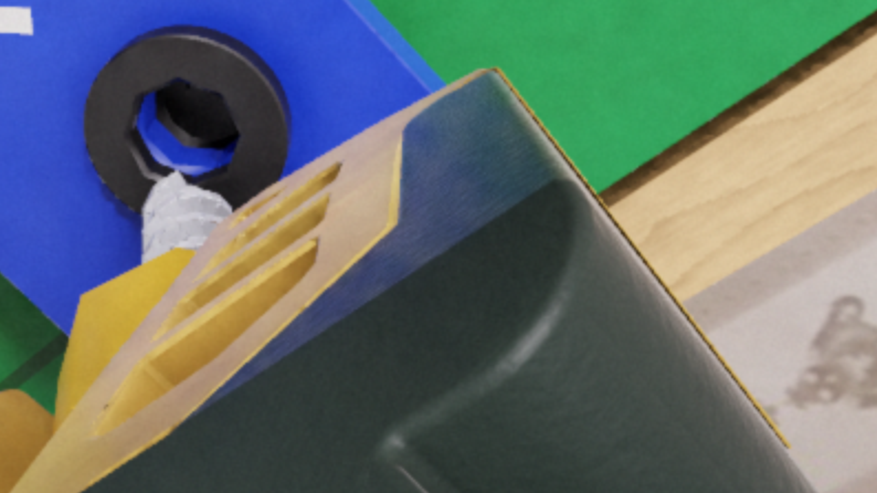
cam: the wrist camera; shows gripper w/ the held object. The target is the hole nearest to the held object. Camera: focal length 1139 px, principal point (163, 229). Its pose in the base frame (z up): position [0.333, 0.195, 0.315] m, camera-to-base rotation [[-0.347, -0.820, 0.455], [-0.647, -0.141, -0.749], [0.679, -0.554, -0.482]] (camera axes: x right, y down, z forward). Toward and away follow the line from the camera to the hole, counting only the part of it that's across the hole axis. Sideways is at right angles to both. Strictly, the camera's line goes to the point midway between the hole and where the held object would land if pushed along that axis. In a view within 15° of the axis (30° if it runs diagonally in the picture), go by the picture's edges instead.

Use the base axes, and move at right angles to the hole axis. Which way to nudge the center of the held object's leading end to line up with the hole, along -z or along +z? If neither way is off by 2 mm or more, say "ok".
+z
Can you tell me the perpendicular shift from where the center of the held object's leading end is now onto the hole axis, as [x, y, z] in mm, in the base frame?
[4.4, 4.1, 4.8]
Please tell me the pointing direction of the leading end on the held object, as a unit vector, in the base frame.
[0.82, -0.56, -0.13]
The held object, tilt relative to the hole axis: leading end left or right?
Left
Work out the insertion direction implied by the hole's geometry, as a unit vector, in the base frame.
[0.68, -0.73, 0.00]
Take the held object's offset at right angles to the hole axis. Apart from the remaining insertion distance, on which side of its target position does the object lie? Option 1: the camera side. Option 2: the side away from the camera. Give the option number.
2
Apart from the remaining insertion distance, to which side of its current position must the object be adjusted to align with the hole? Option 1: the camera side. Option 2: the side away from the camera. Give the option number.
1
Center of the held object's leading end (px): (186, 206)
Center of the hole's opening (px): (183, 136)
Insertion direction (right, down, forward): [0.24, -0.45, 0.86]
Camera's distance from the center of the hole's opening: 13.0 cm
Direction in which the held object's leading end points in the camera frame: [-0.01, -0.53, 0.85]
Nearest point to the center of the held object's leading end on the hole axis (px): (178, 144)
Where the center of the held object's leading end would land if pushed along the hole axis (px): (190, 197)
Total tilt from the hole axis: 15°
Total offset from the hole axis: 7.7 mm
